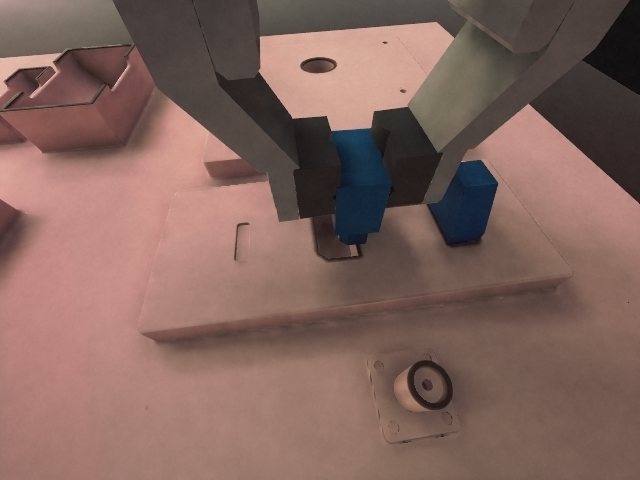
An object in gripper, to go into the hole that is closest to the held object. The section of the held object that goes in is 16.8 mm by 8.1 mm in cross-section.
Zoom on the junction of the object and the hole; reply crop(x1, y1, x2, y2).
crop(290, 140, 440, 290)
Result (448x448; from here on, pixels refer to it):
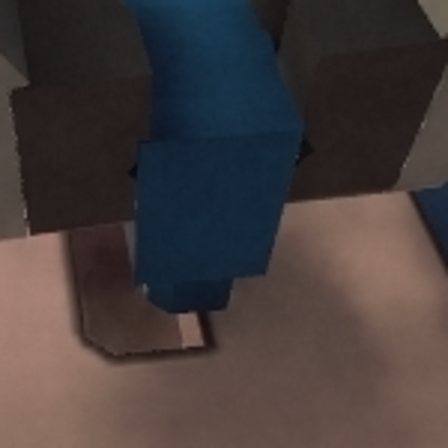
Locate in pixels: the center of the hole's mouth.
(131, 269)
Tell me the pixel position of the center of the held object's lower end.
(175, 248)
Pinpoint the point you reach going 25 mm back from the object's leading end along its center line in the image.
(195, 49)
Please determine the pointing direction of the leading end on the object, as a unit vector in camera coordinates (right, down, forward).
[0.02, 0.58, 0.81]
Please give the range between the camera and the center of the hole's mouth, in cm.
8.1 cm
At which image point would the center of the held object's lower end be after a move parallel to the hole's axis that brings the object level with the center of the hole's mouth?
(175, 249)
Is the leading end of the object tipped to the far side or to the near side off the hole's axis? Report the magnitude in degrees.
Near side, 1°
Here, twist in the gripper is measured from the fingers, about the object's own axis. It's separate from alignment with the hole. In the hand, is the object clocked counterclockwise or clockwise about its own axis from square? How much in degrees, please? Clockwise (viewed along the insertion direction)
Clockwise, 3°
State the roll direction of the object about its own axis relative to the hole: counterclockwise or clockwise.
Clockwise
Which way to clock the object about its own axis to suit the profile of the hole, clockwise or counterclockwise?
Counterclockwise
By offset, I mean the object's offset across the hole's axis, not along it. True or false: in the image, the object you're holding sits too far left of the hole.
False
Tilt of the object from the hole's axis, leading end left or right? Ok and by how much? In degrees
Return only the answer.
0°
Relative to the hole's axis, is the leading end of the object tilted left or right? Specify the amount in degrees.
0°
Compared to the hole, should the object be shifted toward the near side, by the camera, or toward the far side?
Toward the near side, 2.9 mm.
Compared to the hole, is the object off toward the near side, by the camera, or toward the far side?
Toward the far side, 2.9 mm.
